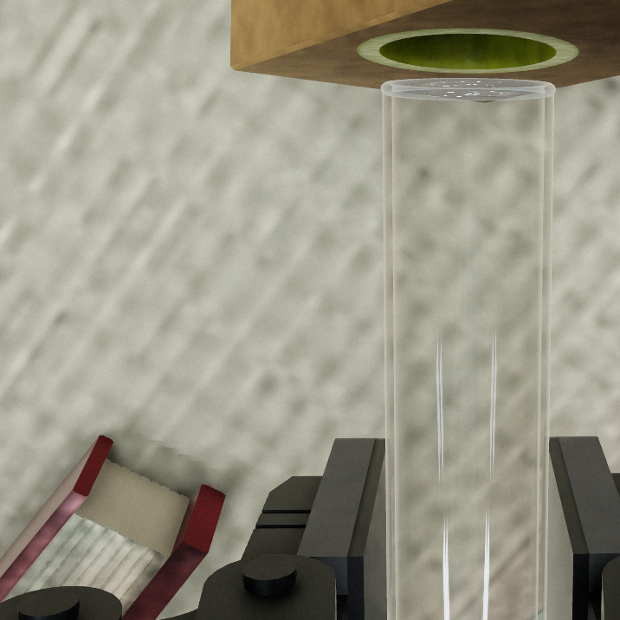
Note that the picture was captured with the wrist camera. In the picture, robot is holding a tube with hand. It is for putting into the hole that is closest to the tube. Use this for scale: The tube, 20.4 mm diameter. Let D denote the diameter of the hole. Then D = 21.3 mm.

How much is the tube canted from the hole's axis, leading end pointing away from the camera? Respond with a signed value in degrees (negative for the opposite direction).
-14
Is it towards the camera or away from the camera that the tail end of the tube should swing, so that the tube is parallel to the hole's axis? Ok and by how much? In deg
towards, 14 deg
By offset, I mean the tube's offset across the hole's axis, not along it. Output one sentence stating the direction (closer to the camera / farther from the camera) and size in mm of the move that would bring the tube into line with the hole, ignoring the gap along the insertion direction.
Move it 4.3 mm farther from the camera.
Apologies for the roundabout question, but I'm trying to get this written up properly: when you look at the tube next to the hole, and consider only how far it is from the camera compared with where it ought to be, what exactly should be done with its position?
Move it farther from the camera
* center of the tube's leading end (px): [468, 82]
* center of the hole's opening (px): [468, 52]
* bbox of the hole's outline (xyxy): [379, 33, 556, 69]
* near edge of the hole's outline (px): [468, 33]
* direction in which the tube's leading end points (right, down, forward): [0.01, -0.99, -0.17]
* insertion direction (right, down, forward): [0.00, -1.00, 0.07]
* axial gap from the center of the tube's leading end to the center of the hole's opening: 4.4 mm
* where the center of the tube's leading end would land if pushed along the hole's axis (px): [468, 45]
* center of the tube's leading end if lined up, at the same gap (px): [467, 89]
